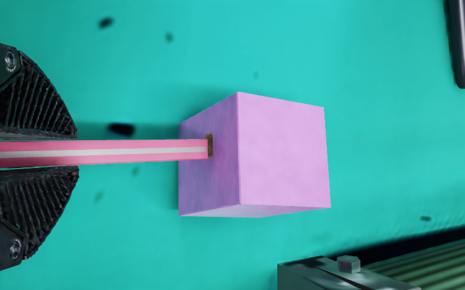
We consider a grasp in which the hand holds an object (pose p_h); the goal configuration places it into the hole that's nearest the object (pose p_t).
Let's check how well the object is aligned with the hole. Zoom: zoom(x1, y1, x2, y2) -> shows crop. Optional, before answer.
zoom(120, 80, 230, 190)
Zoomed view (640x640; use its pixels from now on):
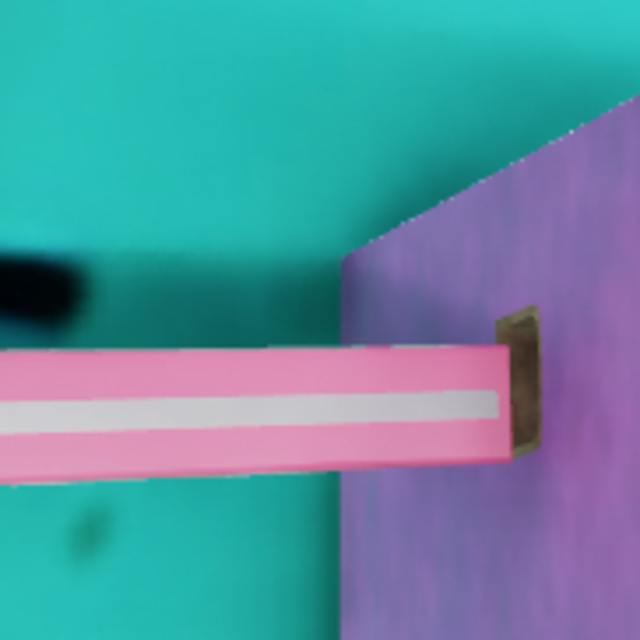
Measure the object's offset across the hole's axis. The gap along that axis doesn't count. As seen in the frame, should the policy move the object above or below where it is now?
Above
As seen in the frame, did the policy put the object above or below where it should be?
Below
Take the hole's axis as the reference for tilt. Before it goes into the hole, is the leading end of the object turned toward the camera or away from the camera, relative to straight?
away
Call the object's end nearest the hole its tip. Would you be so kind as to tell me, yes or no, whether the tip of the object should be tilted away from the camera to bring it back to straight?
No
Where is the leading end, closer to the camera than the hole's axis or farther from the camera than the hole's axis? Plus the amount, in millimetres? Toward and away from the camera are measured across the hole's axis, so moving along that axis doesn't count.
5 mm closer
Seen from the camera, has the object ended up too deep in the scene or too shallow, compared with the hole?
Too shallow
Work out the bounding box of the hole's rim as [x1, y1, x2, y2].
[498, 312, 539, 453]
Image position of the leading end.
(493, 404)
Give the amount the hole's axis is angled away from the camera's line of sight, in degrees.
61
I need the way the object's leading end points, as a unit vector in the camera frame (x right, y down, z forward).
[0.75, -0.02, 0.66]
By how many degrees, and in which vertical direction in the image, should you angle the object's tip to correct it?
6° down
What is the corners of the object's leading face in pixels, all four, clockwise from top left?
(471, 347), (512, 344), (516, 463), (474, 463)
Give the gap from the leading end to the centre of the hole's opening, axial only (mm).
5
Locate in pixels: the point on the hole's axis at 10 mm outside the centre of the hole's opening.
(420, 372)
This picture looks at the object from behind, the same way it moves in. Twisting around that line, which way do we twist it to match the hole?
Counterclockwise.
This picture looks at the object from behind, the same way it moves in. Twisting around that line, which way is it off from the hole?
Clockwise.
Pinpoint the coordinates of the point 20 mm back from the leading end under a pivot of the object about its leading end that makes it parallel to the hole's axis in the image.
(286, 382)
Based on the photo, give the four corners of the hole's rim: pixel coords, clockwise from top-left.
(498, 330), (537, 312), (539, 438), (499, 453)
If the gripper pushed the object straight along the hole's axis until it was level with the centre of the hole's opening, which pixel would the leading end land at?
(541, 409)
